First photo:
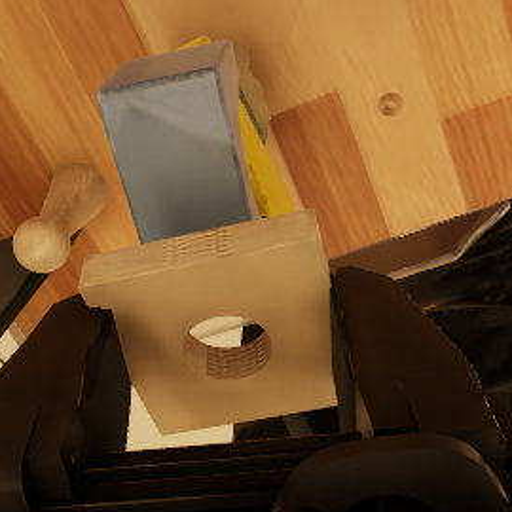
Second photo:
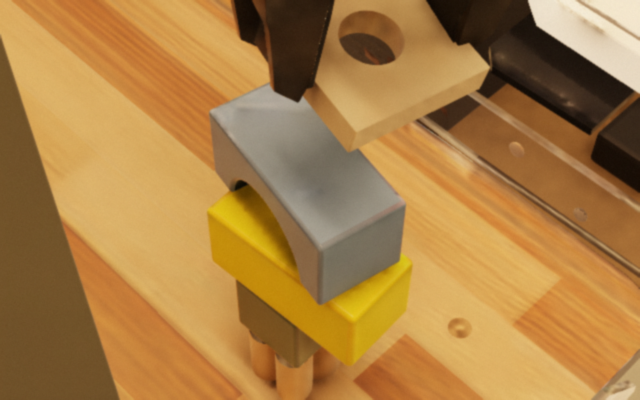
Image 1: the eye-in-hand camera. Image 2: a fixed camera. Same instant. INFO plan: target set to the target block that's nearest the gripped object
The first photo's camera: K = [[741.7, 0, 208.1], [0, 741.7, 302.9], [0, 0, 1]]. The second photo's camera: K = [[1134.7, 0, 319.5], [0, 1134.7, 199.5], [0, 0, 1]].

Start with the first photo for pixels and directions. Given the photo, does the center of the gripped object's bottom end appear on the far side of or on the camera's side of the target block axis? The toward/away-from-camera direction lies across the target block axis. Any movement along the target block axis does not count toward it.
Far side
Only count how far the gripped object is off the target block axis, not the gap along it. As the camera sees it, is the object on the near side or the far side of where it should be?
the far side
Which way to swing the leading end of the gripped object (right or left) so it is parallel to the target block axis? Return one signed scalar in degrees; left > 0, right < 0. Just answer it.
-9
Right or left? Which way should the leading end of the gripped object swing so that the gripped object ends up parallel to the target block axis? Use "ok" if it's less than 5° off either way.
Right
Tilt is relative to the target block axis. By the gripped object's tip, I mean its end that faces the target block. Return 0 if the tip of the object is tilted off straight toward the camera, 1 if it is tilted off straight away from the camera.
0
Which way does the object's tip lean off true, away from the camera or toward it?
Toward
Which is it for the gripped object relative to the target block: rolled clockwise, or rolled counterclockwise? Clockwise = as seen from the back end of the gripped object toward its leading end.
Counterclockwise
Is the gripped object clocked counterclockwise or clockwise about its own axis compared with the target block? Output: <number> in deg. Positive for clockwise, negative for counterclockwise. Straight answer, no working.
-3
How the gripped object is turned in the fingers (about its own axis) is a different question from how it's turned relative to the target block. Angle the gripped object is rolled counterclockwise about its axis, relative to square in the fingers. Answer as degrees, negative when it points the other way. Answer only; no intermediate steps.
10
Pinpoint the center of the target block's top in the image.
(186, 203)
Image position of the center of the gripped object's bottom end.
(228, 315)
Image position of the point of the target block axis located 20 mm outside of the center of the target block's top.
(172, 240)
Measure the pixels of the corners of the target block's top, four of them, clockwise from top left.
(91, 92), (218, 65), (270, 301), (160, 315)
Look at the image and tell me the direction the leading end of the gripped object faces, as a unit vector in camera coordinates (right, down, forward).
[0.00, -0.66, 0.75]
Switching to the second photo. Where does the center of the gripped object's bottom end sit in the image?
(364, 58)
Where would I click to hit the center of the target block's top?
(304, 154)
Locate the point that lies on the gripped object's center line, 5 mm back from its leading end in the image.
(369, 46)
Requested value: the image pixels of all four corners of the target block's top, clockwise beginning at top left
(206, 108), (291, 68), (408, 202), (319, 250)
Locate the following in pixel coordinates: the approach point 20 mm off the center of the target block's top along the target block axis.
(304, 107)
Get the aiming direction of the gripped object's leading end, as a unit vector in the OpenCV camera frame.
[-0.18, 0.50, 0.85]
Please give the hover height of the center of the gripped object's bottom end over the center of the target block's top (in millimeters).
39 mm
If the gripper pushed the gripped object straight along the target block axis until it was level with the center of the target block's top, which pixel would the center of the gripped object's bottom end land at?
(359, 156)
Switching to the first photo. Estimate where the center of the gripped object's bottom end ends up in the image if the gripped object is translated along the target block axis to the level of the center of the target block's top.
(245, 229)
